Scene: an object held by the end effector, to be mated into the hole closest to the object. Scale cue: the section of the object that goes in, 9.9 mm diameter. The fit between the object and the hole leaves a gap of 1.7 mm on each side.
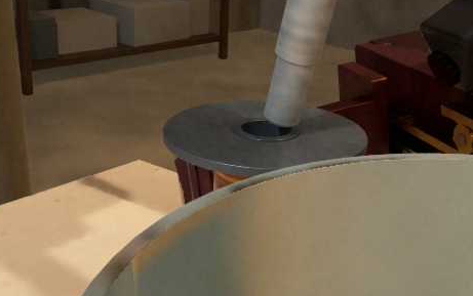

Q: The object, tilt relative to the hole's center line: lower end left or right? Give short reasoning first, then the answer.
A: Lower end at [280, 120]
30 mm back along its center line: [307, 15]
If it were straight, that would be at [287, 8]
The difference has a component of 20.0 px right
At about 3.94 px/mm, that's 20.0 / 3.94 = 5.1 mm
Its rear end leans asin(5.1 / 30) = 10° that way, so its lower end points left
=> Left

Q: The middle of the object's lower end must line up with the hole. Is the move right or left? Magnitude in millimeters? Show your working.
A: Lower end at [280, 120], hole at [266, 128]
Gap along the axis ≈ 2.9 mm
Pushed straight in, it lands at [280, 130]
Its miss has a component of 13.8 px right
Scale that way ≈ 3.69 px/mm
Offset = 13.8 / 3.69 = 3.7 mm
=> 3.7 mm left

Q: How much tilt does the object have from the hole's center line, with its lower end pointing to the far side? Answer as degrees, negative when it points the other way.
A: 8

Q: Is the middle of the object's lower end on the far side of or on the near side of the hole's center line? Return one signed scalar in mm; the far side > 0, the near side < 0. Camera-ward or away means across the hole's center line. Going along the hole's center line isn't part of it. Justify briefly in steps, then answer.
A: Lower end at [280, 120], hole at [266, 128]
Gap along the axis ≈ 2.9 mm
Pushed straight in, it lands at [280, 130]
Its miss has a component of 1.0 px to the near side
Scale that way ≈ 1.19 px/mm
Offset = 1.0 / 1.19 = 0.8 mm
=> -0.8
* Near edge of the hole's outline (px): [265, 136]
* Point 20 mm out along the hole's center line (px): [270, 56]
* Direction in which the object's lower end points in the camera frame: [-0.24, 0.87, 0.44]
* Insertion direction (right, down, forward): [-0.07, 0.94, 0.33]
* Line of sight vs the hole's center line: 71°
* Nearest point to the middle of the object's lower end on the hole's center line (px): [267, 118]
